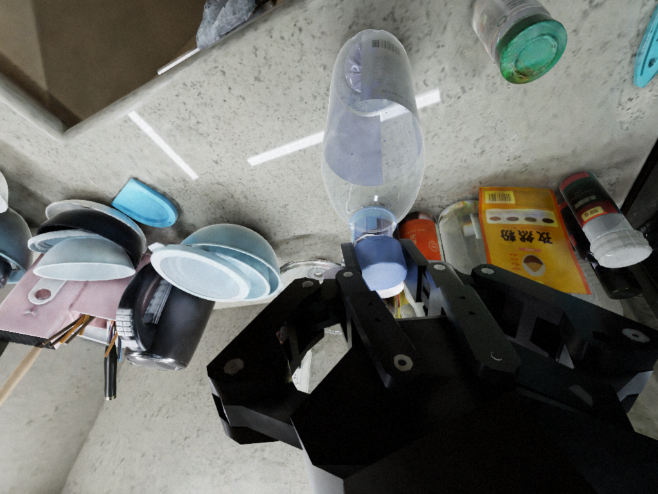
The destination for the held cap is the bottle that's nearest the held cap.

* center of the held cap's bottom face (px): (376, 252)
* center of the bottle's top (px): (372, 246)
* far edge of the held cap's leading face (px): (376, 266)
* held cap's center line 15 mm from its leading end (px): (380, 272)
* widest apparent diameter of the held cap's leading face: 50 px
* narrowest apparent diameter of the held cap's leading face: 31 px
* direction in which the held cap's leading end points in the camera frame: [-0.06, -0.76, 0.65]
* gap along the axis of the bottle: 3.6 mm
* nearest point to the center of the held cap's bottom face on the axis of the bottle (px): (372, 250)
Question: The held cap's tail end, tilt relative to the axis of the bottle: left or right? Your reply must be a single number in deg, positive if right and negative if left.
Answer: 8
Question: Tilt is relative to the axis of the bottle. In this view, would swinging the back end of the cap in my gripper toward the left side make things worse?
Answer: No
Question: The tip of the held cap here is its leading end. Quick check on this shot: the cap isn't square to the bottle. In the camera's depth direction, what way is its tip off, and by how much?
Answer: Away from the camera, 4°
